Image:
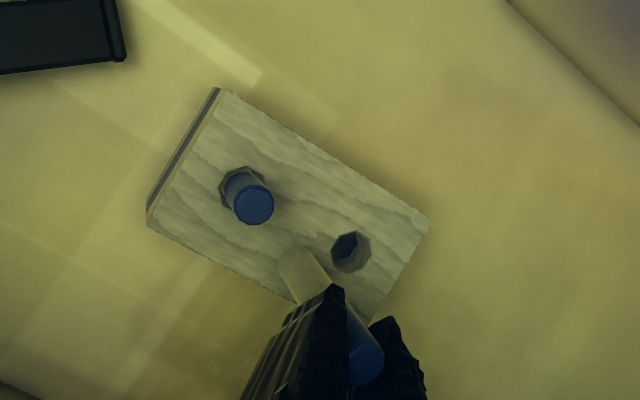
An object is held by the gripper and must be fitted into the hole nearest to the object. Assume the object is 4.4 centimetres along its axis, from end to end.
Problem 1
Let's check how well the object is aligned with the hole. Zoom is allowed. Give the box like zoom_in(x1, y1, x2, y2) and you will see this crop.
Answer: zoom_in(120, 110, 410, 400)
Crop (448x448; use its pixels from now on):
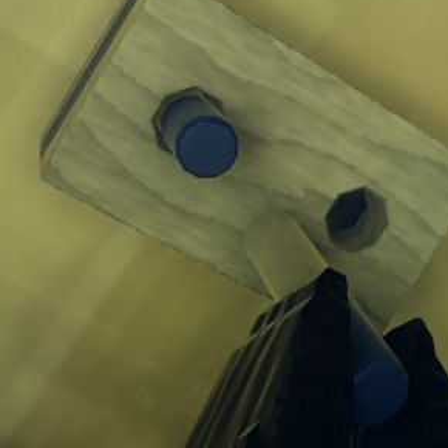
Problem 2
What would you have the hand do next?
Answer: Swing the object's tail end 2.4° to the left and 6.7° toward the top of the picture, pivoting on its leading end. Shift the object 15.3 mm to the right. Then slide it straight in.
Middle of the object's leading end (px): (270, 236)
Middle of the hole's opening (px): (358, 221)
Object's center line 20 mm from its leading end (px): (310, 296)
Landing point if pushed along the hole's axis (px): (266, 230)
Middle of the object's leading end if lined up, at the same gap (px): (363, 226)
